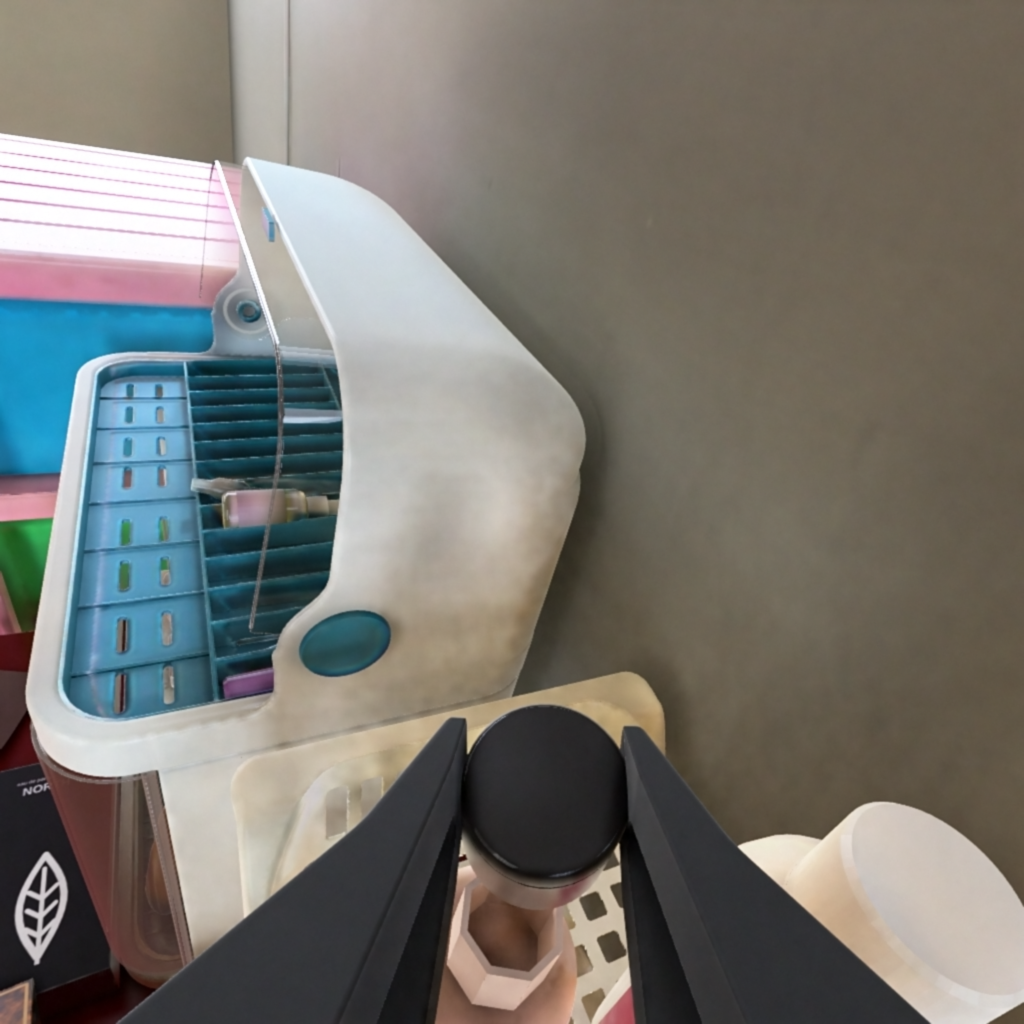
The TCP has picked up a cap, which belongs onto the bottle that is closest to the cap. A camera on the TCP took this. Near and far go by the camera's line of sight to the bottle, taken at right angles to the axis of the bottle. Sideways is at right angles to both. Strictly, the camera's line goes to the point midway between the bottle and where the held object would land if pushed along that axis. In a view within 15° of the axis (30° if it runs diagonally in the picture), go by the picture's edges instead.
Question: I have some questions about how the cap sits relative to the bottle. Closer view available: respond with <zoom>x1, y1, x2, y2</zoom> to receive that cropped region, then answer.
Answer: <zoom>310, 594, 740, 1024</zoom>
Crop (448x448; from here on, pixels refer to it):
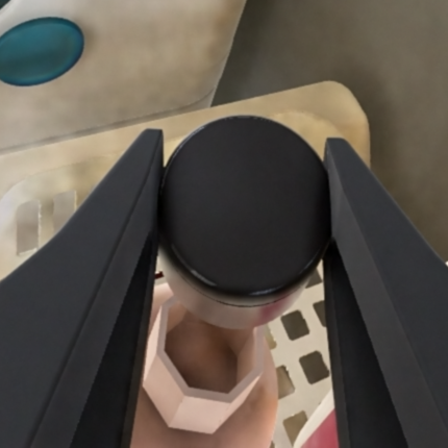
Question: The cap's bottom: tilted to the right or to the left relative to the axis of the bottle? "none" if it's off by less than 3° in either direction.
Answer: right
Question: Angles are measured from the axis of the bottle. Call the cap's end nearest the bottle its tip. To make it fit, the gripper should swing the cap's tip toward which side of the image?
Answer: Left
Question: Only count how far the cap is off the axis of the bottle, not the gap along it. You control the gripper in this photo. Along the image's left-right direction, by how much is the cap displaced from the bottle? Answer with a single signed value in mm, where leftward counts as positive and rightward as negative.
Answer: +3.5 mm
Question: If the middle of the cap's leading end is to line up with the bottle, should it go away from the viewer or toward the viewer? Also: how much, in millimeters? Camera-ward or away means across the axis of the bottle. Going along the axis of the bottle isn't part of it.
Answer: 2.5 mm toward
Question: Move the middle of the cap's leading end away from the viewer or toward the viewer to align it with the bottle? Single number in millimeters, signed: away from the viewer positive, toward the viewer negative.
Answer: -2.5
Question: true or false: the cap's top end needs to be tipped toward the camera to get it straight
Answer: false
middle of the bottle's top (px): (211, 336)
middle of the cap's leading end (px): (236, 237)
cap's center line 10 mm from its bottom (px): (237, 218)
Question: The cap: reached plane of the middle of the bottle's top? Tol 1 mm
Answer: no
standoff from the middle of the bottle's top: 28.7 mm
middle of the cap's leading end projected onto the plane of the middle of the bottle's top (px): (201, 313)
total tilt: 18°
